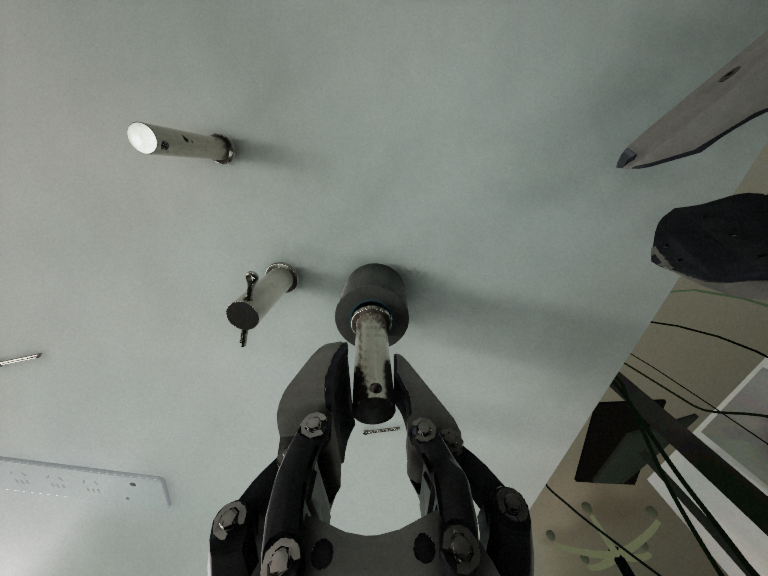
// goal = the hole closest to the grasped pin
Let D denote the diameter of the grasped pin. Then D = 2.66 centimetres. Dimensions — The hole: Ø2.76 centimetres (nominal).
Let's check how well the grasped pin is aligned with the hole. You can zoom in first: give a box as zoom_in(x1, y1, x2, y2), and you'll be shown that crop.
zoom_in(240, 240, 450, 450)
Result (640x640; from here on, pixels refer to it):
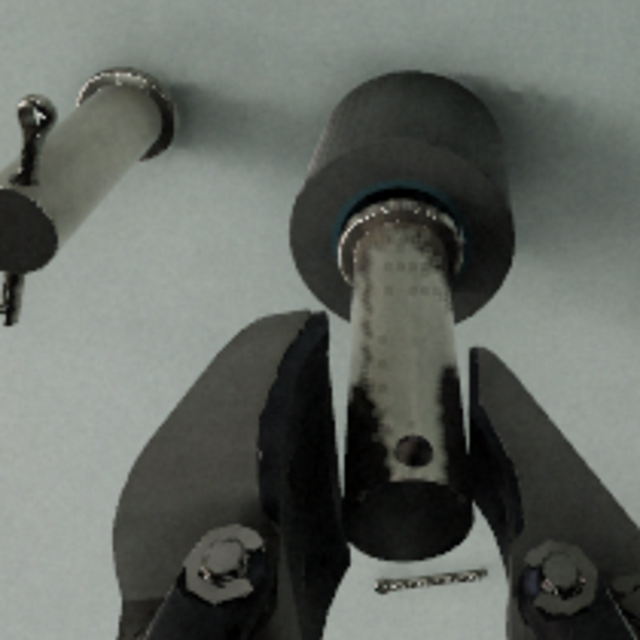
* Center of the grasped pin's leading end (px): (400, 249)
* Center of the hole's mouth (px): (401, 243)
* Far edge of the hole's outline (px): (395, 295)
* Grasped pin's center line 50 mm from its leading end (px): (405, 440)
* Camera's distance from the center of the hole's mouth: 18.1 cm
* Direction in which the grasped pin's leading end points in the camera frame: [-0.06, -0.51, 0.86]
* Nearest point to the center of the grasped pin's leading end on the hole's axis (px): (399, 256)
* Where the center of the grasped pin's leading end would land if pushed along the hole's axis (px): (401, 236)
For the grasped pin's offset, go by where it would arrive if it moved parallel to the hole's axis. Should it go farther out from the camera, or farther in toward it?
Farther out from the camera, 2 mm.
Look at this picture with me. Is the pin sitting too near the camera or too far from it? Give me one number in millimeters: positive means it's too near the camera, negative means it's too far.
+2 mm
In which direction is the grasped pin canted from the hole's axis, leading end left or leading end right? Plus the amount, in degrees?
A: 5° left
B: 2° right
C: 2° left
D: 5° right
A
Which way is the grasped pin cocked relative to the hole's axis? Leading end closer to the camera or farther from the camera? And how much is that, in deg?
Closer, 7°
